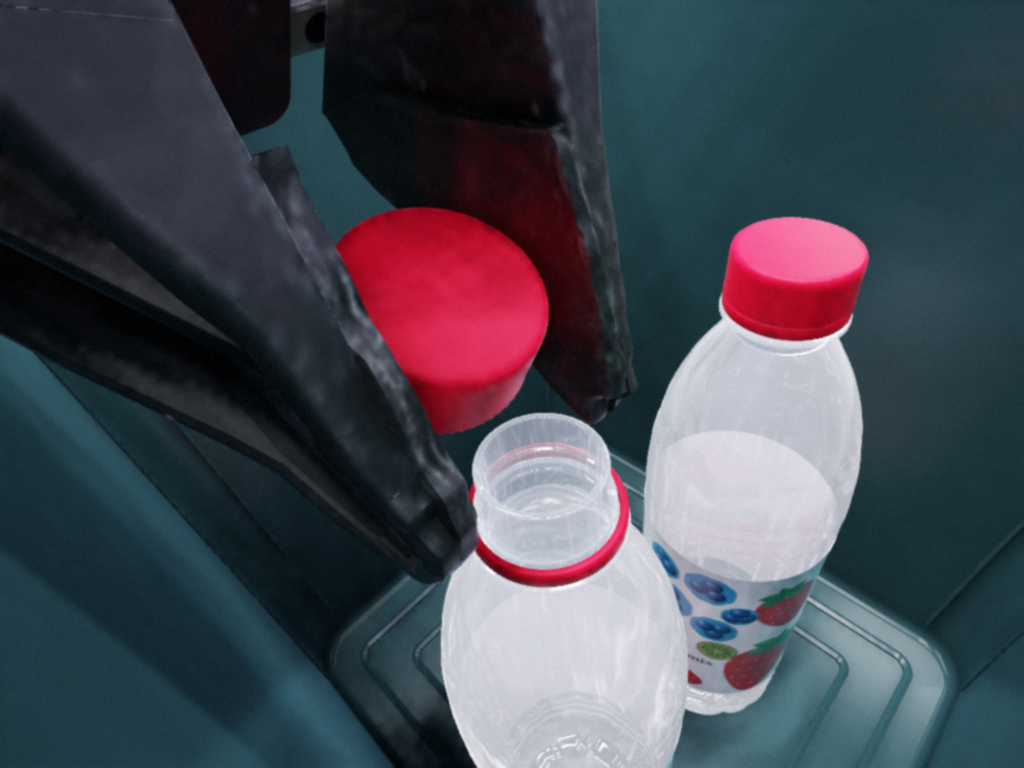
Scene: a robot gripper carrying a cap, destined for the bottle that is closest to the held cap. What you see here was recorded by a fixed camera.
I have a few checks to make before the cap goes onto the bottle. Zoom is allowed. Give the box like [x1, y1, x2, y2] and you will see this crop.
[240, 170, 810, 740]
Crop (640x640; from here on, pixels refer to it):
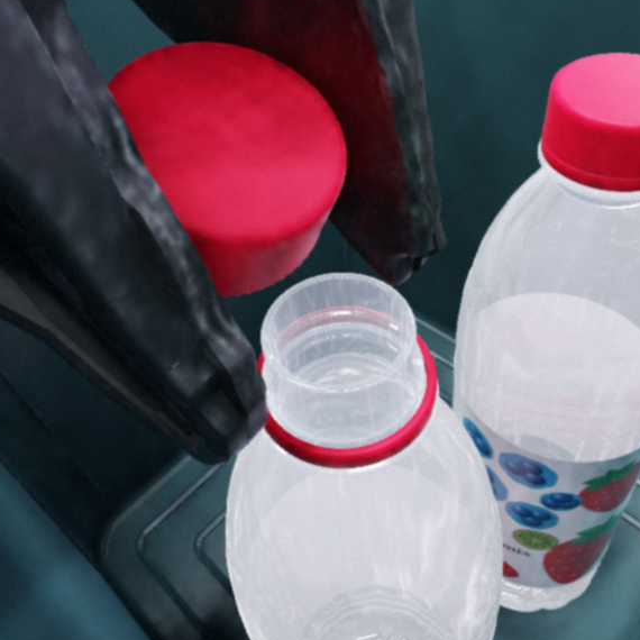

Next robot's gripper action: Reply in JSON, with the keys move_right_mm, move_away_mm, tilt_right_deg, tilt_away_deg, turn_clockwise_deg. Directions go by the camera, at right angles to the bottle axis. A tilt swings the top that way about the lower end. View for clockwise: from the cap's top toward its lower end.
{"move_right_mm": 14.6, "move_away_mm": -5.2, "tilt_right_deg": -18, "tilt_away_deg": 20, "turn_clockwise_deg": 0}
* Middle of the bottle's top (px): [337, 327]
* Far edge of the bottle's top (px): [323, 272]
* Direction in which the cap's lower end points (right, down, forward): [-0.25, 0.50, 0.83]
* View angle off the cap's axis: 35.1°
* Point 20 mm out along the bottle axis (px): [326, 233]
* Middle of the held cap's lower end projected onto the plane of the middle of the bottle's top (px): [243, 319]
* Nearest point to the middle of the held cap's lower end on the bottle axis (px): [322, 196]
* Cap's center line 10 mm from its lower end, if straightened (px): [195, 131]
